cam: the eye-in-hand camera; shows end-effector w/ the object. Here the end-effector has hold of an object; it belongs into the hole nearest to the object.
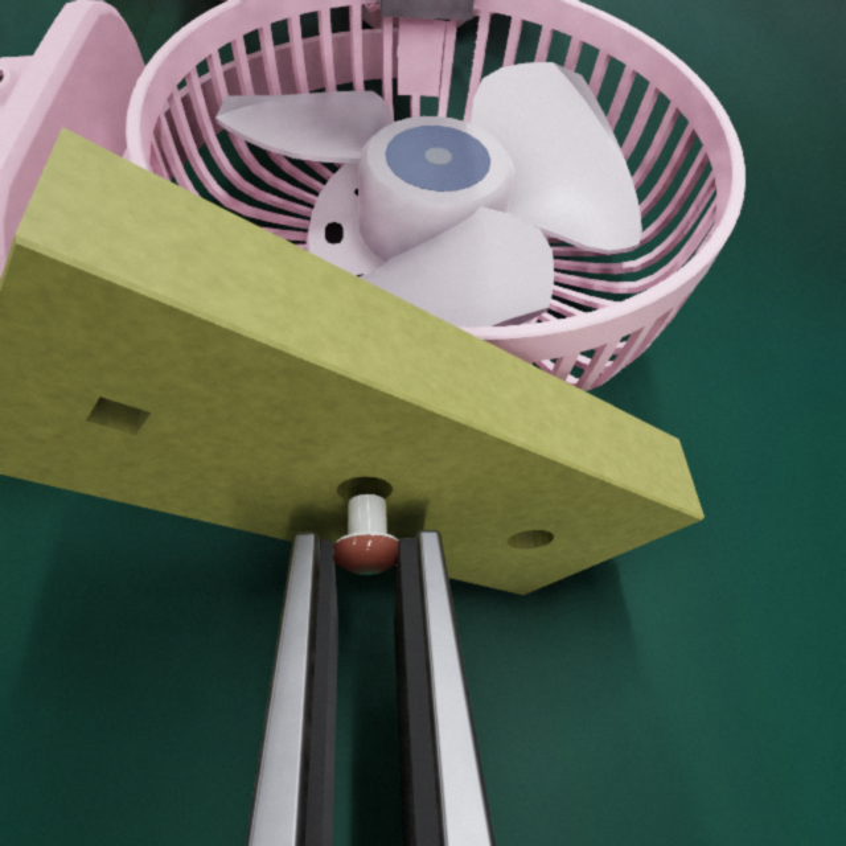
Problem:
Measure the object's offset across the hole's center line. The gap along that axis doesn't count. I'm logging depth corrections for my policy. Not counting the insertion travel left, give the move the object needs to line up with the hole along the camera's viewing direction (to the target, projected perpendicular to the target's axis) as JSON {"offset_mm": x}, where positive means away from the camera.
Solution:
{"offset_mm": -2}
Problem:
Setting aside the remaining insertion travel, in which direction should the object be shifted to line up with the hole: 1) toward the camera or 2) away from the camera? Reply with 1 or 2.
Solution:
1
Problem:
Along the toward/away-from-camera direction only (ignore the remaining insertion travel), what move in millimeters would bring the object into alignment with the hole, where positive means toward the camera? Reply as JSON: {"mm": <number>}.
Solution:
{"mm": 2}
